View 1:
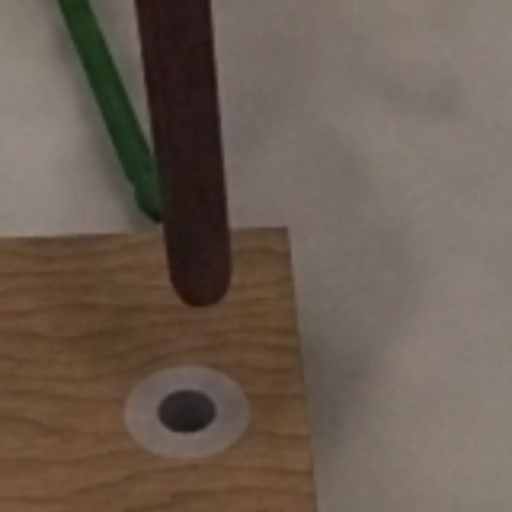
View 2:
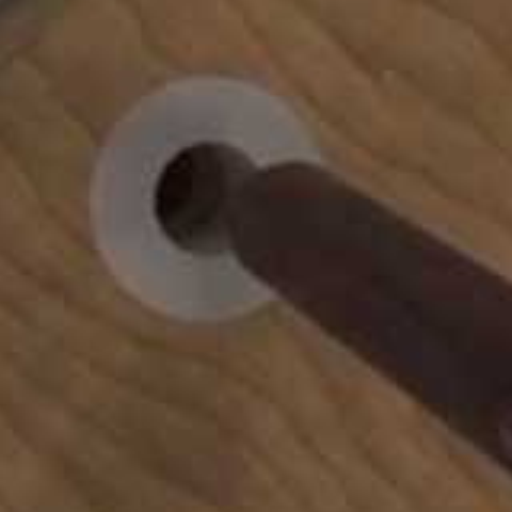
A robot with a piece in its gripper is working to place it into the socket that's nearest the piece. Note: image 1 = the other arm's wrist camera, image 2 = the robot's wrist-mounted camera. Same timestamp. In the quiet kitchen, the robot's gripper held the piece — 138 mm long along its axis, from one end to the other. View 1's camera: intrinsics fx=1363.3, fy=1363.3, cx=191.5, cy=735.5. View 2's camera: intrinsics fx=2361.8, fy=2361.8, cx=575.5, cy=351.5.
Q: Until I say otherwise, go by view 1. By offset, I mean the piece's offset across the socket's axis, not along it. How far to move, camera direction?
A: 0.8 mm toward the camera.
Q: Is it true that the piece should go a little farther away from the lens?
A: No
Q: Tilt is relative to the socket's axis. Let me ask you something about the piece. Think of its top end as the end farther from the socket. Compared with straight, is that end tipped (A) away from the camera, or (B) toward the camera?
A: A
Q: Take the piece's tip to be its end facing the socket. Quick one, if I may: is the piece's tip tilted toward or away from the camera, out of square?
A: Toward
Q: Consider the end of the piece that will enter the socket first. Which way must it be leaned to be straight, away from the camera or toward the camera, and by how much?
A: Away from the camera, 4°
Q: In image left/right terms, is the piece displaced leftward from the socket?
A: No
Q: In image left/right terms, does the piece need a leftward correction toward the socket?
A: Yes
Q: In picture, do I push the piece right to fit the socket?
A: No
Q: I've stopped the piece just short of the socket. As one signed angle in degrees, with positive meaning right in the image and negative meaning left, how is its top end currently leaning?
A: -4°
